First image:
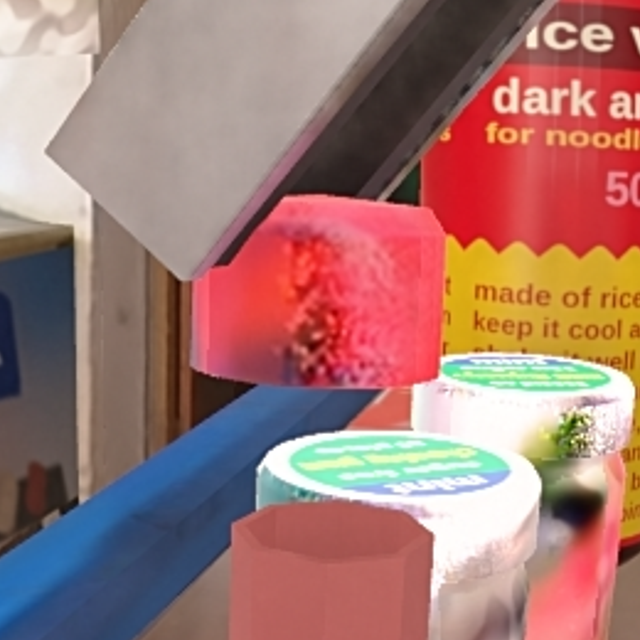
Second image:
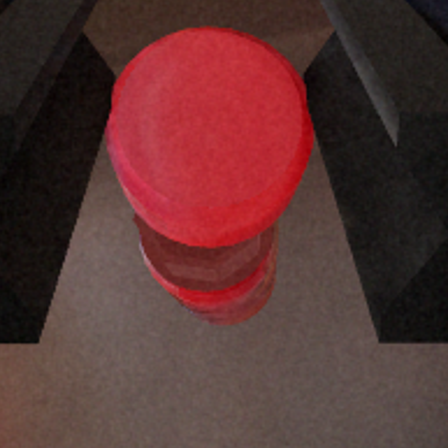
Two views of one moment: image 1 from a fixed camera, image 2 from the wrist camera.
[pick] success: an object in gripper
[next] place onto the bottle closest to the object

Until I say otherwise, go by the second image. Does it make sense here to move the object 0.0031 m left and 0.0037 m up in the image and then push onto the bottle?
Not yet. That move goes the wrong way. Swing the object's back end 3.7 degrees left, pivoting on its bottom. Shift the object 0.0031 m left and 0.0037 m down in the image. Then slide it straight on.
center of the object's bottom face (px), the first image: (314, 371)
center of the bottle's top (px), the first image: (332, 529)
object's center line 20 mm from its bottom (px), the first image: (321, 198)
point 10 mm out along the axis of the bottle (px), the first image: (335, 446)
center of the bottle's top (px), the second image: (198, 204)
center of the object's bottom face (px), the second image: (209, 156)
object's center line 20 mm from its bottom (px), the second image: (209, 115)
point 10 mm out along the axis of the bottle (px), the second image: (193, 191)
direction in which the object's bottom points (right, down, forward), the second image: [0.01, 0.25, 0.97]
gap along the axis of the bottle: 0.0178 m
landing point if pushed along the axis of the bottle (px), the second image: (216, 183)
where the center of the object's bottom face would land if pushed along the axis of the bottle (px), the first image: (310, 517)
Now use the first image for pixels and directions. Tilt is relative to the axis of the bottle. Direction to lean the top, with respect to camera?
Toward the camera.
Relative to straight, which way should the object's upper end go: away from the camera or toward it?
Its upper end should go toward the camera.
